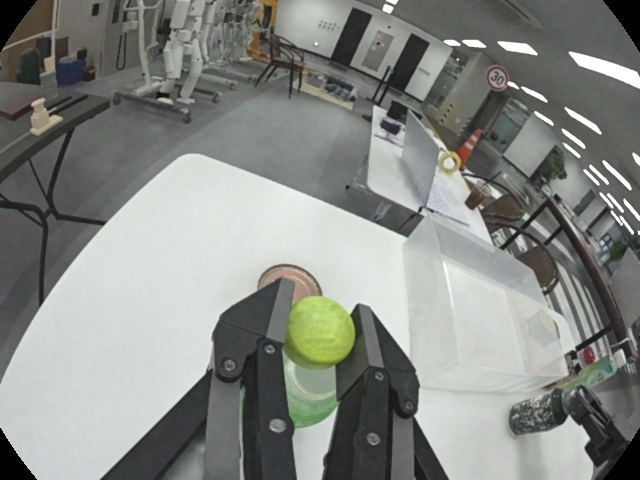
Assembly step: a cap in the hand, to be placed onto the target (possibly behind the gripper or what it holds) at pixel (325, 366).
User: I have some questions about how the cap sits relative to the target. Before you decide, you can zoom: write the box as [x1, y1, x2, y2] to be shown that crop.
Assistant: [230, 280, 380, 430]
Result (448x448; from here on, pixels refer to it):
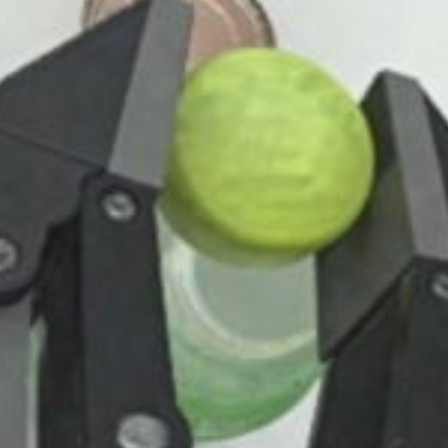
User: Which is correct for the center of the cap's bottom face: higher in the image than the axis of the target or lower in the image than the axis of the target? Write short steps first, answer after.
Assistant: Leading end at (249, 168), target at (285, 257)
Gap along the axis ≈ 18.0 mm
Pushed straight on, it lands at (214, 205)
Its miss has a component of 44.0 px toward the top of the picture
Scale that way ≈ 5.65 px/mm
Offset = 44.0 / 5.65 = 7.8 mm
Final answer: Higher
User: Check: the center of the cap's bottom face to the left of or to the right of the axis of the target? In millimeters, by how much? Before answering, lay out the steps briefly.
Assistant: Leading end at (249, 168), target at (285, 257)
Gap along the axis ≈ 18.0 mm
Pushed straight on, it lands at (214, 205)
Its miss has a component of 72.2 px to the left
Scale that way ≈ 5.82 px/mm
Offset = 72.2 / 5.82 = 12.4 mm
Final answer: Left, 12.4 mm
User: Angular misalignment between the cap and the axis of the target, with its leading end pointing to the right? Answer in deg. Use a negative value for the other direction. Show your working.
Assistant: Leading end at (249, 168)
10 mm back along its center line: (272, 145)
If it were straight, that would be at (274, 143)
The difference has a component of 1.2 px to the left
At about 7.1 px/mm, that's 1.2 / 7.1 = 0.2 mm
Its rear end leans asin(0.2 / 10) = 1° that way, so its leading end points to the right
Final answer: 1
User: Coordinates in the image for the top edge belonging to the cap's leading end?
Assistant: (252, 75)
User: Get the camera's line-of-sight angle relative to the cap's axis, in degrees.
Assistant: 26°
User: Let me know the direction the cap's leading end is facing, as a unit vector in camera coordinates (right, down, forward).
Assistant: [-0.33, 0.62, 0.71]
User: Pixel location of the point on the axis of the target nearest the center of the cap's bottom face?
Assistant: (330, 227)
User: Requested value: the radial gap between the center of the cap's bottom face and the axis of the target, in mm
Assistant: 14.6 mm
